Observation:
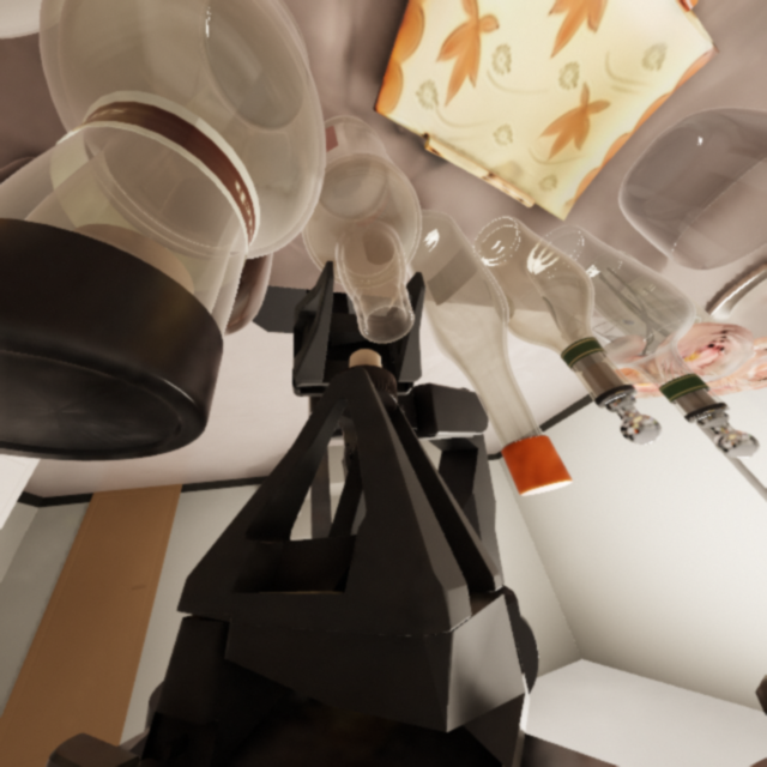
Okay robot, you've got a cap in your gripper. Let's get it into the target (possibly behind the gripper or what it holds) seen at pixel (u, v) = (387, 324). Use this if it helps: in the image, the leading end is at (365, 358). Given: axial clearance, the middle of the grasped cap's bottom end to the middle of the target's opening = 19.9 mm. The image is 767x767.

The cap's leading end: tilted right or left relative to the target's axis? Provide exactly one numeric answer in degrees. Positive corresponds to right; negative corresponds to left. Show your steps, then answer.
Leading end at (365, 358)
10 mm back along its center line: (365, 374)
If it were straight, that would be at (368, 374)
The difference has a component of 2.6 px left
At about 2.12 px/mm, that's 2.6 / 2.12 = 1.2 mm
Its tail end leans asin(1.2 / 10) = 7° that way, so its leading end points right
Answer: 7
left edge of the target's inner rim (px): (365, 328)
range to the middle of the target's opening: 14.5 cm
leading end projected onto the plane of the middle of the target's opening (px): (360, 330)
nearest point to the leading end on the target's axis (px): (394, 352)
